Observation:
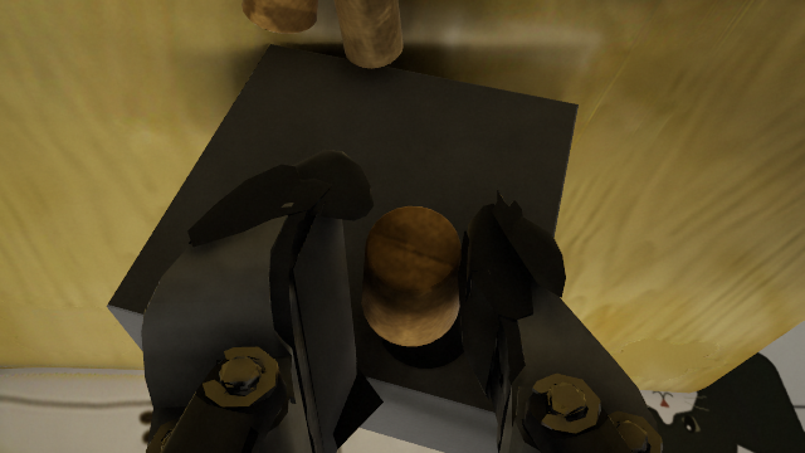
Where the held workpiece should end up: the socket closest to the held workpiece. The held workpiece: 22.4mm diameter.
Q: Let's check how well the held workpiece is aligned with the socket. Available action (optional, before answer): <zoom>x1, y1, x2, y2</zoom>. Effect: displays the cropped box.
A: <zoom>270, 100, 570, 400</zoom>
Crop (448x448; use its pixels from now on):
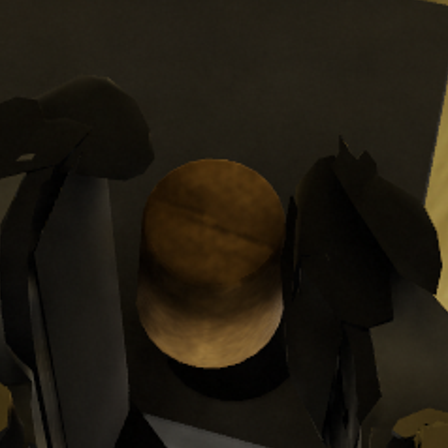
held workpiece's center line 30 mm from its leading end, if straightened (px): [212, 183]
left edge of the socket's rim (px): [160, 330]
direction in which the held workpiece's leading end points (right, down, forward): [0.00, 0.41, 0.91]
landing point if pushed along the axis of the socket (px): [209, 333]
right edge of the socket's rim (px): [303, 337]
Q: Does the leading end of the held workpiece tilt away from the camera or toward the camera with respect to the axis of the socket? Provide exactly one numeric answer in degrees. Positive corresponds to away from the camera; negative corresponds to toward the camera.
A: +11
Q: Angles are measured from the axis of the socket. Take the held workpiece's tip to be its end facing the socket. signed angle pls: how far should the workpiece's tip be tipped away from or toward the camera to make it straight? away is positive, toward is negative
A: -11°
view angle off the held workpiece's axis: 18 degrees
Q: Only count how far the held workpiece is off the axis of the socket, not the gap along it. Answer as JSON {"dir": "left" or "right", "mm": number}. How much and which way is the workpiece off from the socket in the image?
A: {"dir": "left", "mm": 3.7}
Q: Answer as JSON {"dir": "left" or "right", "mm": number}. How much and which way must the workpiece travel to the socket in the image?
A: {"dir": "right", "mm": 3.7}
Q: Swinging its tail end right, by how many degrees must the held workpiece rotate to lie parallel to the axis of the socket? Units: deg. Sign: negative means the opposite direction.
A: -1
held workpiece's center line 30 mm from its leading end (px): [213, 222]
